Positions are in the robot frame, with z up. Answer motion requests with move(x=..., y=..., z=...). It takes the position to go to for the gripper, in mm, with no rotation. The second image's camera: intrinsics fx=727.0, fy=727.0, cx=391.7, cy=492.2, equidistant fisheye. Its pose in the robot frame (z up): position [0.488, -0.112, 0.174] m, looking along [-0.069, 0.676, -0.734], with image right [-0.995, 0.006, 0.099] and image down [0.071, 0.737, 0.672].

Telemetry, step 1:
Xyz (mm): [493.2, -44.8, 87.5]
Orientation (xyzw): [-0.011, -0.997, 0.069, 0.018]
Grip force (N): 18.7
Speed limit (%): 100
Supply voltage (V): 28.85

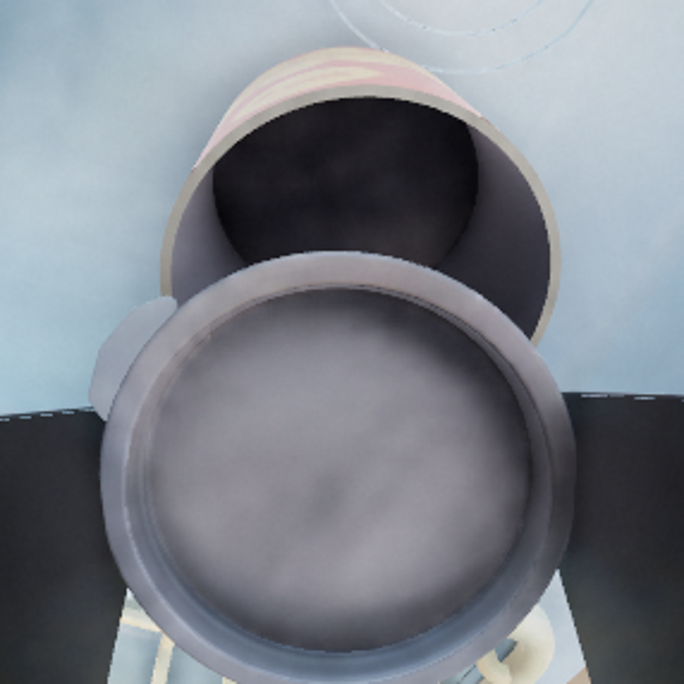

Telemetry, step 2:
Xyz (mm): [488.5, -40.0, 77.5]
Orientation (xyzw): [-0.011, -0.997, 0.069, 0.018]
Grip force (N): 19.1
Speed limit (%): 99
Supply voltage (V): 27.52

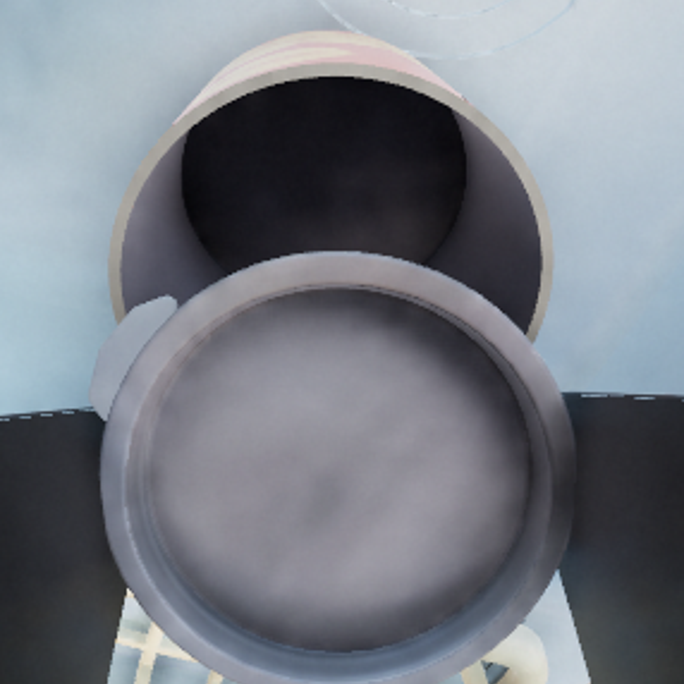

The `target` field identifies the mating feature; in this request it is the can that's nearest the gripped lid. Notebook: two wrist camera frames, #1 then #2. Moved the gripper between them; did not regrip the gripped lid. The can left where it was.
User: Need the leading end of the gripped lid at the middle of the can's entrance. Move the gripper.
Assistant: move(x=487.6, y=-65.2, z=65.4)

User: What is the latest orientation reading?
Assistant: [-0.011, -0.997, 0.069, 0.018]
